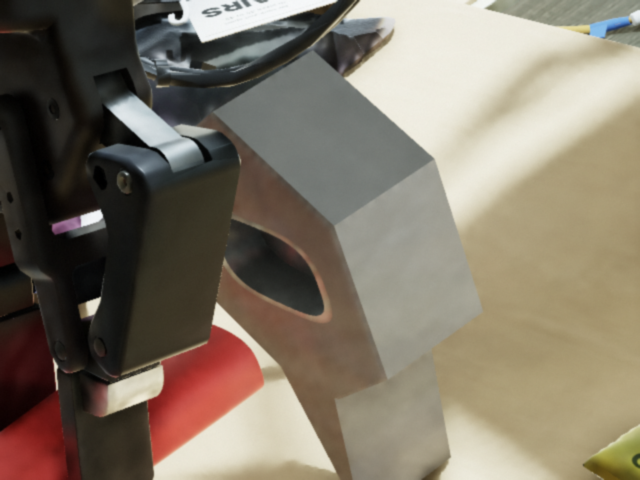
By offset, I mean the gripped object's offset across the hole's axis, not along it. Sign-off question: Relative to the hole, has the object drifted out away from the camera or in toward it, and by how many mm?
Out away from the camera, 14 mm

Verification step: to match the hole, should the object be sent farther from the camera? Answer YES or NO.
NO

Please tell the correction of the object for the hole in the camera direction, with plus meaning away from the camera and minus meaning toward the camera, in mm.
-14 mm

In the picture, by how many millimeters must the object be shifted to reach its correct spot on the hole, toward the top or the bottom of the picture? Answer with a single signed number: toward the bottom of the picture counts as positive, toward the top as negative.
-11 mm

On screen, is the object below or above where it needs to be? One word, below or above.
below

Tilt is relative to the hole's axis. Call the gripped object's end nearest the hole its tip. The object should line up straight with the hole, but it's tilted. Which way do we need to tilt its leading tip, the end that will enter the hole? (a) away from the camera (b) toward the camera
b

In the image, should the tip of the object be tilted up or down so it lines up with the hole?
down

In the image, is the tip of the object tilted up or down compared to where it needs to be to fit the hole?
up
